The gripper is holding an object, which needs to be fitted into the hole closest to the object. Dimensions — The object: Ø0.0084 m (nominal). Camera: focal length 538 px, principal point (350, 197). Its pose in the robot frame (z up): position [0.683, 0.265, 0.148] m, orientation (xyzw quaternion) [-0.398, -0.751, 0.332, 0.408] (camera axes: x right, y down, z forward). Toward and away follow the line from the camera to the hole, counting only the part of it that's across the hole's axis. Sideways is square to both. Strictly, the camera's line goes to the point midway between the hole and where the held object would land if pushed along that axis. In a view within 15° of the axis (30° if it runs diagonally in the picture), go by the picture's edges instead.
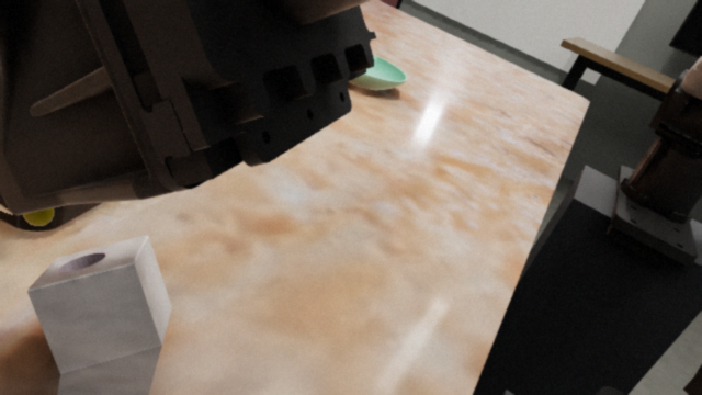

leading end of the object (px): (44, 225)
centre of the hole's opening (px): (82, 262)
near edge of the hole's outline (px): (84, 267)
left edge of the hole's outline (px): (58, 270)
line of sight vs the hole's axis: 75°
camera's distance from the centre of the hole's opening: 17.9 cm
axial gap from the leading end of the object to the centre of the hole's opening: 13 mm
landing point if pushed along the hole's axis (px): (59, 265)
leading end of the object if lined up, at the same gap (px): (67, 221)
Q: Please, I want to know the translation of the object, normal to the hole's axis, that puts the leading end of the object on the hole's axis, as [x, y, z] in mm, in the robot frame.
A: [-1.9, 6.1, 4.1]
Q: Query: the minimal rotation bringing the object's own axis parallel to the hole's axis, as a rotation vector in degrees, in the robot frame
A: [0, -1, -1]
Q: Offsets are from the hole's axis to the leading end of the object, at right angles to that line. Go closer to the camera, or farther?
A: Closer.
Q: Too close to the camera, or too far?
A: Too far.
